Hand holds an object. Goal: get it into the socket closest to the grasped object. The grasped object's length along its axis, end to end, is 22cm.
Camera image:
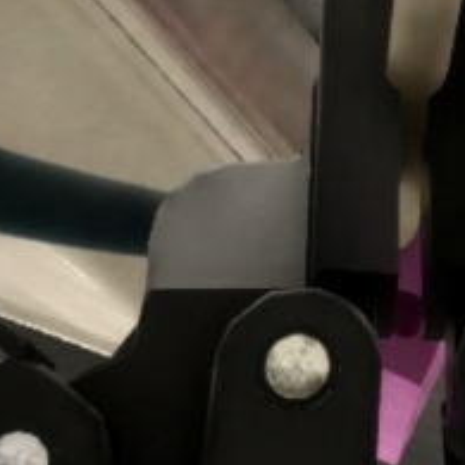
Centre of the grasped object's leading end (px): (393, 226)
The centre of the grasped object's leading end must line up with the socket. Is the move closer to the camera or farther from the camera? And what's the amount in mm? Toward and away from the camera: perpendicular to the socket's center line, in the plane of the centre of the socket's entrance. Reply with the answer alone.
Closer, 2.6 mm
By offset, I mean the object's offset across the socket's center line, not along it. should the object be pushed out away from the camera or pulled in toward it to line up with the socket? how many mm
pulled in toward the camera, 2.6 mm
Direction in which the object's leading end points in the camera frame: [-0.10, 0.47, 0.88]
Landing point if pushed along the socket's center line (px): (383, 288)
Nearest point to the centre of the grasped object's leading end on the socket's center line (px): (416, 254)
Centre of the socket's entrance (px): (403, 313)
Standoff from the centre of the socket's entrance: 22.8 mm
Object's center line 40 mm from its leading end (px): (416, 73)
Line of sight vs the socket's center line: 16°
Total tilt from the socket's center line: 1°
